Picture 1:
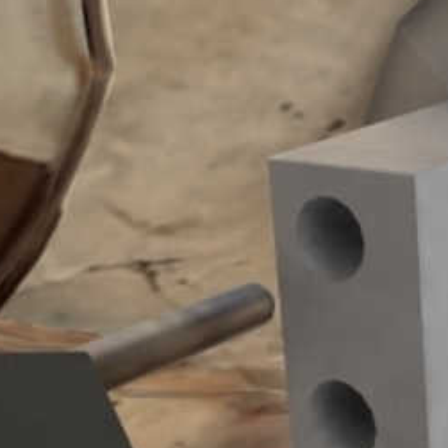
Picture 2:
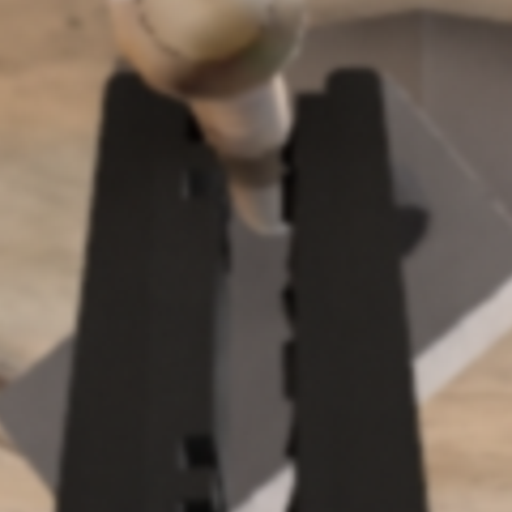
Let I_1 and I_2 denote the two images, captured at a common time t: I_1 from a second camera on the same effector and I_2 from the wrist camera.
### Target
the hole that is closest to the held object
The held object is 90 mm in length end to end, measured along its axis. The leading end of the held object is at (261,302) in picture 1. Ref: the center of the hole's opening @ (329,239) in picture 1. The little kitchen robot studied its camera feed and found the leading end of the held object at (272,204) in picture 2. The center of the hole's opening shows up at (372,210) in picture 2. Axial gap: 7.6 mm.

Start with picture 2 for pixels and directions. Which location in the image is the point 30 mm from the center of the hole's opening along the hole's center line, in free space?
(334,160)
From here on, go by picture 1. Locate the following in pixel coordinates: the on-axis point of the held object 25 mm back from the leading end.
(114,361)
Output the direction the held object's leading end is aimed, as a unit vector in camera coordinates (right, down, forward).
[0.59, -0.17, 0.79]
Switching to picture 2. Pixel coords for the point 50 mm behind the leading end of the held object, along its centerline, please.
(246,122)
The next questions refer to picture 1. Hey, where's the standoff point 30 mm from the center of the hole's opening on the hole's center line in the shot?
(144,314)
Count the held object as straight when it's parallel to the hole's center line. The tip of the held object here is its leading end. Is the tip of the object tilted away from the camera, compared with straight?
Yes
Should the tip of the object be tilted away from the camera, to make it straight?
No
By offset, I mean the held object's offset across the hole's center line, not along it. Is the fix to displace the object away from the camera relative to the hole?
No
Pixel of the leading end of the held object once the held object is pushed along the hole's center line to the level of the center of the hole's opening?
(302,284)
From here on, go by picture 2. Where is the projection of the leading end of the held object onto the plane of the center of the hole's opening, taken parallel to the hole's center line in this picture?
(284,215)
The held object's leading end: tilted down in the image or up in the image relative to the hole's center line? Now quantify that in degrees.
up, 1°
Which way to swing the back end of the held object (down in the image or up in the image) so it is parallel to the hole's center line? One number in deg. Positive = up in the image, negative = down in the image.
+1
